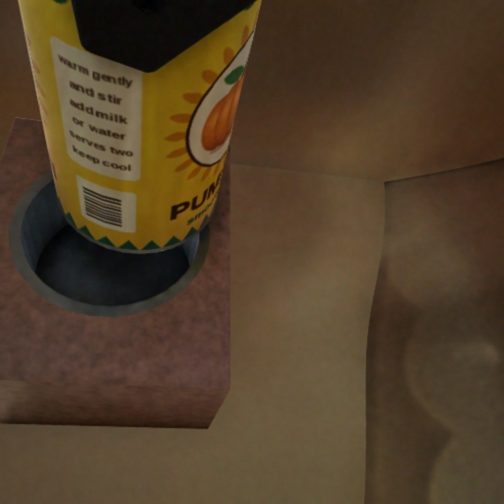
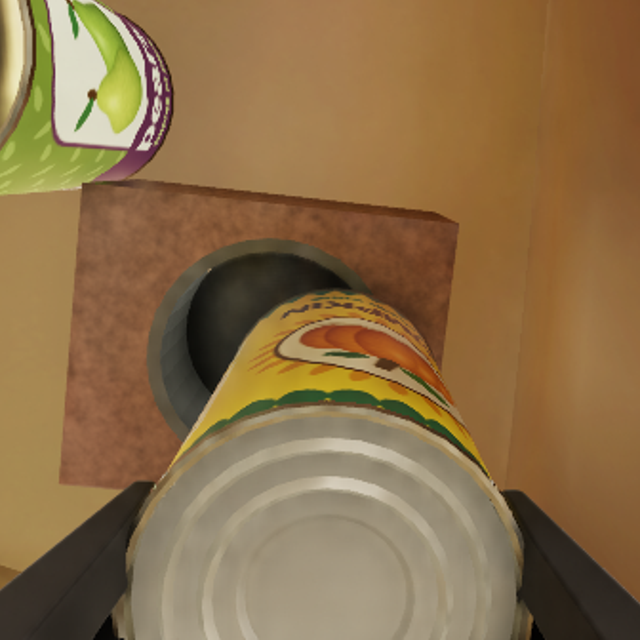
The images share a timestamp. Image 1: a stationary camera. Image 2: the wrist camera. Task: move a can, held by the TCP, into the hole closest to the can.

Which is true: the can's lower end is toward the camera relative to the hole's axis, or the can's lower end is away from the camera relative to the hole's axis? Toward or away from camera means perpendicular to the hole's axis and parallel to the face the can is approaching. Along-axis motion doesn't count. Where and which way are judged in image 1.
Away
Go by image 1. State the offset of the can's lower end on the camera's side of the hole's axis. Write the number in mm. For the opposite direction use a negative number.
-17
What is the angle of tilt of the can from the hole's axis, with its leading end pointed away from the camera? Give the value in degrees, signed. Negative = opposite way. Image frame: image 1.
0.1
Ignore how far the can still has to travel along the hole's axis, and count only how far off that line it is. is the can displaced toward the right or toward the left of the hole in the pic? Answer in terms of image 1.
toward the right
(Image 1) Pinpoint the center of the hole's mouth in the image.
(113, 228)
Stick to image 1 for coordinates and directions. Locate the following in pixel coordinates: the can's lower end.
(139, 187)
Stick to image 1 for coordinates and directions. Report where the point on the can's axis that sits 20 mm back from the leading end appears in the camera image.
(140, 147)
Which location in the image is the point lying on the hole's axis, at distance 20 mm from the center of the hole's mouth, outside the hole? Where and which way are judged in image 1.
(112, 190)
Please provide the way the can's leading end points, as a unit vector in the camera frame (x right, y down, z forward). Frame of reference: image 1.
[-0.20, 0.52, 0.83]
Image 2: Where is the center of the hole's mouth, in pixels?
(270, 359)
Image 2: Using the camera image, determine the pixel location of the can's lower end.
(334, 391)
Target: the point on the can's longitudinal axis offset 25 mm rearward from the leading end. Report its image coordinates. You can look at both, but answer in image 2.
(333, 427)
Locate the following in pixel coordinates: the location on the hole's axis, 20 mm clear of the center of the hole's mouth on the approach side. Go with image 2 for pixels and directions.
(260, 384)
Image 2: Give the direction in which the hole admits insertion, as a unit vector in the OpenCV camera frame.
[-0.04, -0.09, 1.00]
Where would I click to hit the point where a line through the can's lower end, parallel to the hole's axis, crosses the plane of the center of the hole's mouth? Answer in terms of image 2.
(334, 390)
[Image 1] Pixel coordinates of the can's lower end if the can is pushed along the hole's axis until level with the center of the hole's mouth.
(139, 189)
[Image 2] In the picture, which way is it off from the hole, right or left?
right
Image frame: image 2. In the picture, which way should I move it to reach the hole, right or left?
left
